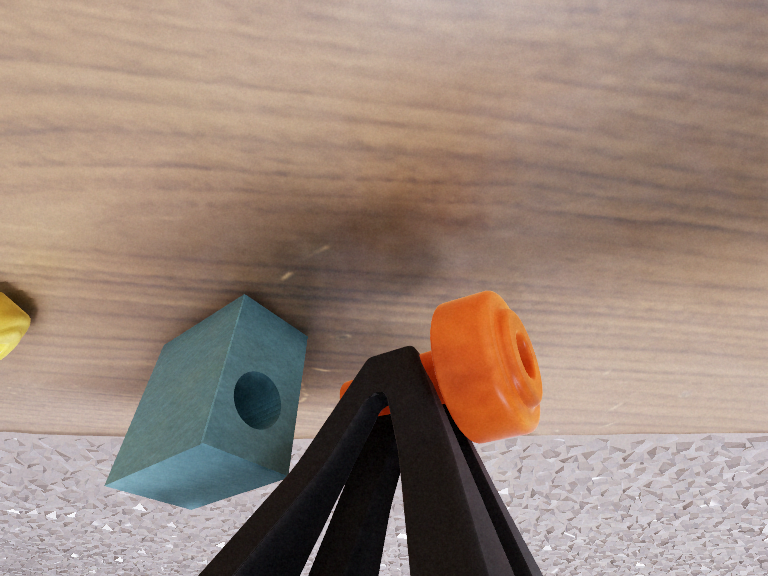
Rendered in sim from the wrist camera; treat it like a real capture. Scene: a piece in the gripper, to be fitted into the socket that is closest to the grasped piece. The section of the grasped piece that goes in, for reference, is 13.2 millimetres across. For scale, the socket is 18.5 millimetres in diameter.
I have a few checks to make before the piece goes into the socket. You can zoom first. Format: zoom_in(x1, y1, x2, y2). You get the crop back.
zoom_in(100, 176, 500, 576)
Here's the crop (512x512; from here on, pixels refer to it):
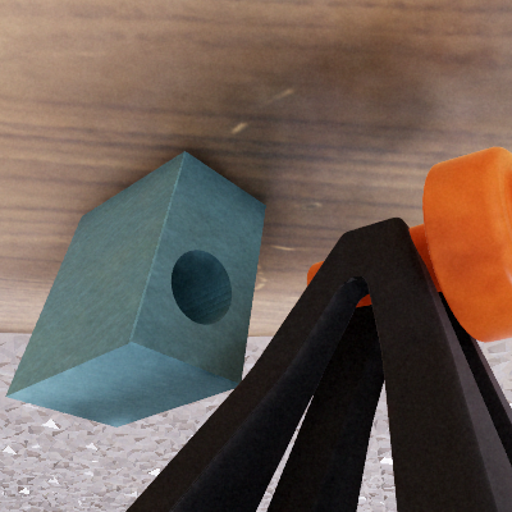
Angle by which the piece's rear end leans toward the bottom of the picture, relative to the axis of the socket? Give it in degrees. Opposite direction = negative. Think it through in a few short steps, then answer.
Leading end at [319, 285]
30 mm back along its center line: [442, 254]
If it were straight, that would be at [437, 237]
The difference has a component of 17.6 px toward the bottom of the picture
At about 5.28 px/mm, that's 17.6 / 5.28 = 3.3 mm
Its rear end leans asin(3.3 / 30) = 6° that way, so its leading end points toward the top of the picture
Final answer: +6
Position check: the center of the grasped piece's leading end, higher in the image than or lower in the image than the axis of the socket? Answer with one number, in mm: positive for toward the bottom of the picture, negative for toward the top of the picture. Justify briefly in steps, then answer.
Leading end at [319, 285], socket at [203, 286]
Gap along the axis ≈ 31.5 mm
Pushed straight in, it lands at [220, 325]
Its miss has a component of 43.0 px toward the bottom of the picture
Scale that way ≈ 4.16 px/mm
Offset = 43.0 / 4.16 = 10.3 mm
Final answer: +10.3
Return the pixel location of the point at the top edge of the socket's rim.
[190, 250]
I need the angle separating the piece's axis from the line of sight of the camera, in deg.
54 degrees
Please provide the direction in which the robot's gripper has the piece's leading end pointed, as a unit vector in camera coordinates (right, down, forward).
[-0.83, 0.32, 0.46]
